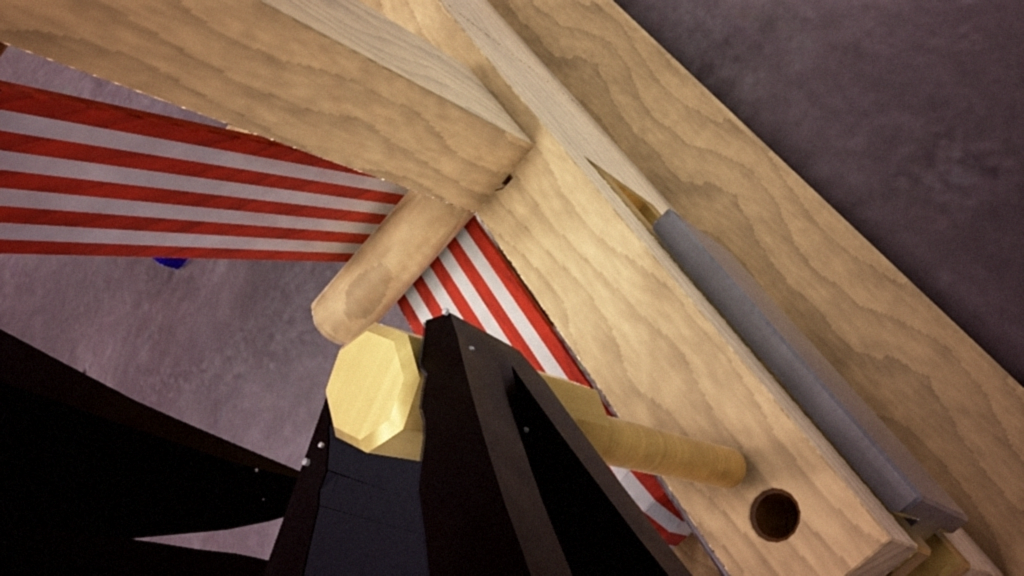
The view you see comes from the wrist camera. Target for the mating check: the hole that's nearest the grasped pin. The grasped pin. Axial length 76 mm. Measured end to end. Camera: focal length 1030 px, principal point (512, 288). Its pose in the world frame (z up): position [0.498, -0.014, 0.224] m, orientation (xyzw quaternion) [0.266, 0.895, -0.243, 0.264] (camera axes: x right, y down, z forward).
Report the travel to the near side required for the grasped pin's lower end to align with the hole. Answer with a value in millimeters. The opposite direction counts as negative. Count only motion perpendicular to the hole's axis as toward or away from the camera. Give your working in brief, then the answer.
Leading end at (731, 469), hole at (774, 514)
Gap along the axis ≈ 1.7 mm
Pushed straight in, it lands at (736, 471)
Its miss has a component of 48.7 px to the far side
Scale that way ≈ 6.35 px/mm
Offset = 48.7 / 6.35 = 7.7 mm
Answer: 7.7
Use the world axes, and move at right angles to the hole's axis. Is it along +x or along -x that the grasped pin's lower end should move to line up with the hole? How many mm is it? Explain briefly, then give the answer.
Move toward the bottom of the picture ≈ 4.3 mm, along [0.76, 0.65, 0.00]
Move to the far side ≈ -7.7 mm, along [0.65, -0.76, 0.00]
x: 4.3 × 0.76 + -7.7 × 0.65 = -1.7 mm
Answer: -x, 1.7 mm
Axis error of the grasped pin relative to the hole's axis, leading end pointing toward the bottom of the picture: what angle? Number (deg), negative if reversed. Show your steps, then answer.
Leading end at (731, 469)
50 mm back along its center line: (530, 422)
If it were straight, that would be at (535, 396)
The difference has a component of 26.5 px toward the bottom of the picture
At about 8.92 px/mm, that's 26.5 / 8.92 = 3.0 mm
Its rear end leans asin(3.0 / 50) = 3° that way, so its leading end points toward the top of the picture
Answer: -3
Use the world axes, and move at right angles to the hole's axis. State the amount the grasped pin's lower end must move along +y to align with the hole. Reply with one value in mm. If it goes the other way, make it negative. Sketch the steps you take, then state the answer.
Move toward the bottom of the picture ≈ 4.3 mm, along [0.76, 0.65, 0.00]
Move to the far side ≈ -7.7 mm, along [0.65, -0.76, 0.00]
y: 4.3 × 0.65 + -7.7 × -0.76 = 8.6 mm
Answer: 8.6
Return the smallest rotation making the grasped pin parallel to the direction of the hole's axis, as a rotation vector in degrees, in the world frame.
[3, -2, 0]
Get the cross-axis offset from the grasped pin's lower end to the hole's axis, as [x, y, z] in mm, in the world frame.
[-1.7, 8.6, 0.0]
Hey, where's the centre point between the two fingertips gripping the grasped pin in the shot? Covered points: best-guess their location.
(428, 369)
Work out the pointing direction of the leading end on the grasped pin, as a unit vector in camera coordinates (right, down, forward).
[0.61, 0.24, 0.75]
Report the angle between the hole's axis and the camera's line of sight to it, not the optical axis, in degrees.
24°
